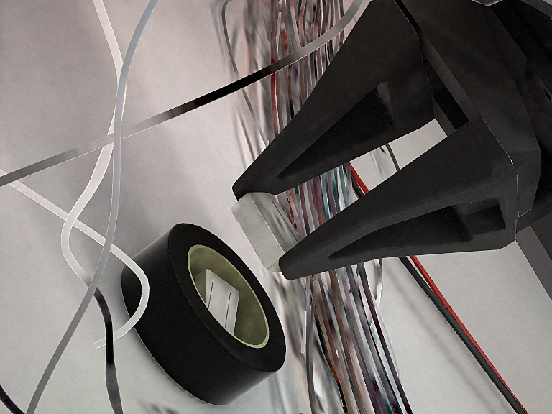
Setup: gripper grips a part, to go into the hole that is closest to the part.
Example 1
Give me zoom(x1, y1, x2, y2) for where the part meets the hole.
zoom(120, 130, 360, 370)
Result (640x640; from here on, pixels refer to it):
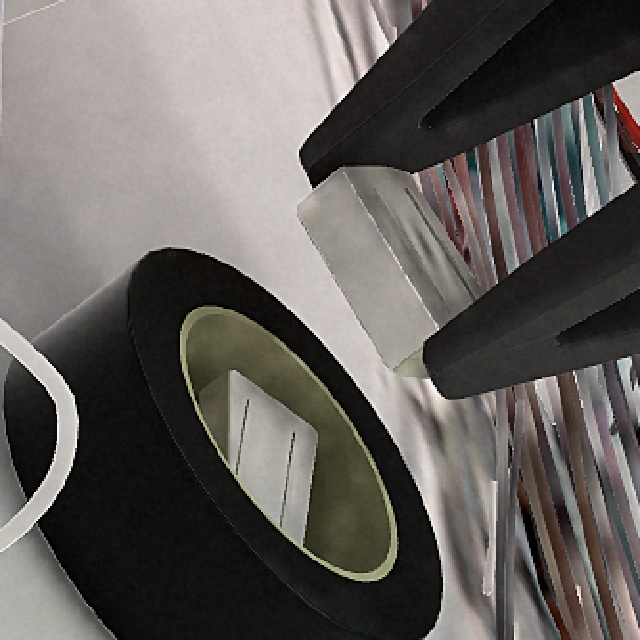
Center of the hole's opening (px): (290, 441)
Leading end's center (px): (373, 290)
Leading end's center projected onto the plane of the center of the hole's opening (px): (269, 367)
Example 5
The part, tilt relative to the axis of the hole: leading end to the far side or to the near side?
Near side
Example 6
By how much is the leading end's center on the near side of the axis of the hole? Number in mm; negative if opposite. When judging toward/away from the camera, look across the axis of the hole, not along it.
-8
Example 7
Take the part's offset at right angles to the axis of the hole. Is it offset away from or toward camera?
Away
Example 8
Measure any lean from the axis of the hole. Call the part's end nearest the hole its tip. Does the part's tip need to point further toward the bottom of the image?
No
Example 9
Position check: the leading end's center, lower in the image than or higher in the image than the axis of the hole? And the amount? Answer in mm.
Higher, 9 mm
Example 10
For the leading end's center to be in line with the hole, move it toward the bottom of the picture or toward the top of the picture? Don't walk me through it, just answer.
Down
